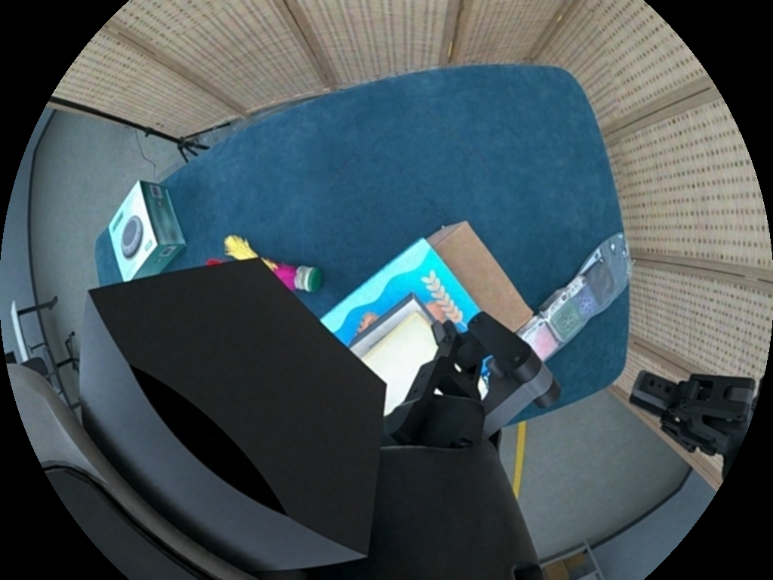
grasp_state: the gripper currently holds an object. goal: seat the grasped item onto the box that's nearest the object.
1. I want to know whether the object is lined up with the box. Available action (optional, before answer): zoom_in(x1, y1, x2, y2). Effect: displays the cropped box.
zoom_in(220, 190, 540, 510)
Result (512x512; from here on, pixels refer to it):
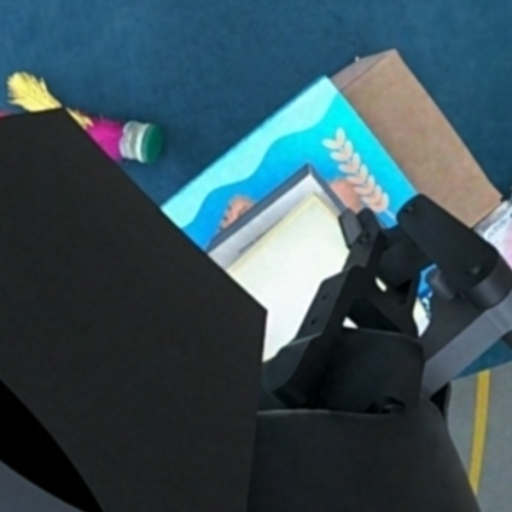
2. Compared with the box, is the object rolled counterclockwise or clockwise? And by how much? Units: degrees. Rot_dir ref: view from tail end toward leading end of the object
counterclockwise, 4.6°
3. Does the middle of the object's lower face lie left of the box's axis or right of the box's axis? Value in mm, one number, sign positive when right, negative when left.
-5.9
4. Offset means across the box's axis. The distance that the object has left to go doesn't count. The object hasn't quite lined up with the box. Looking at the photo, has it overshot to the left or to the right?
It has overshot to the left.
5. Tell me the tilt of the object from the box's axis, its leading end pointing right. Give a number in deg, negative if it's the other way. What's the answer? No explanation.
-1.0
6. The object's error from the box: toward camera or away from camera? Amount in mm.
Toward camera, 6.3 mm.
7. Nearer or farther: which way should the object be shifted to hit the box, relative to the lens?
Farther
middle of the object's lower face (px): [313, 294]
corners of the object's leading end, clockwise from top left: [204, 288], [314, 189], [417, 295], [310, 378]
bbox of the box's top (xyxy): [197, 171, 441, 401]
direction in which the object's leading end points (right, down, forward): [0.05, -0.18, 0.98]
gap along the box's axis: 2.1 mm
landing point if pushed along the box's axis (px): [313, 292]
